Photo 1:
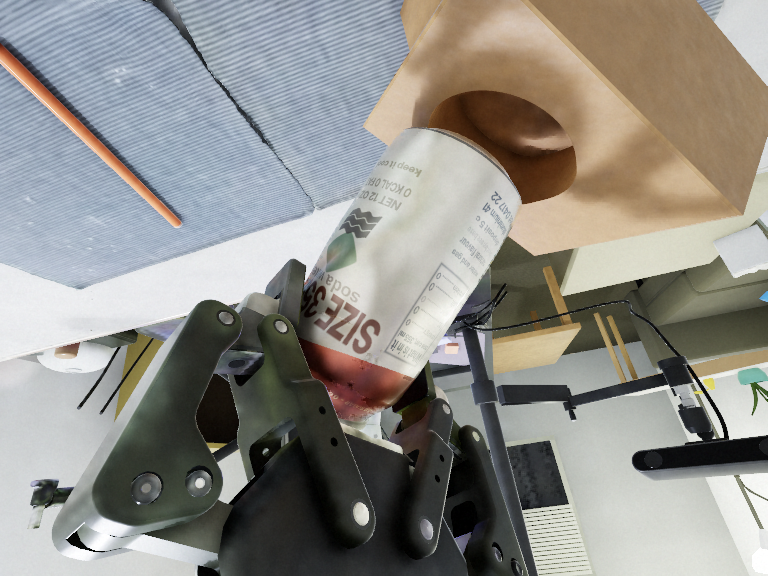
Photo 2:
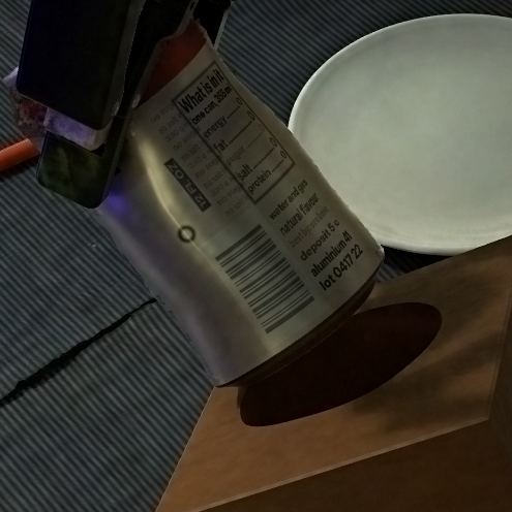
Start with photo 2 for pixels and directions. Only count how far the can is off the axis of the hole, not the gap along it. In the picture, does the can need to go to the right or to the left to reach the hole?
It needs to go to the right.
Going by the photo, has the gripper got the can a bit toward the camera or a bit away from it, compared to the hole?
A bit away from the camera, 10 mm.
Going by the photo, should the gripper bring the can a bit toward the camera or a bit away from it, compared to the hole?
A bit toward the camera, 10 mm.
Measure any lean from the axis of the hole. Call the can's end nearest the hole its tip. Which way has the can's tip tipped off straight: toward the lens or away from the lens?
Toward the lens, by 6.6°.
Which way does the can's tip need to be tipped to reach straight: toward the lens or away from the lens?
Away from the lens, by 6.6°.
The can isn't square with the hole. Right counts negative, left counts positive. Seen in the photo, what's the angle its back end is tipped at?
10.9°
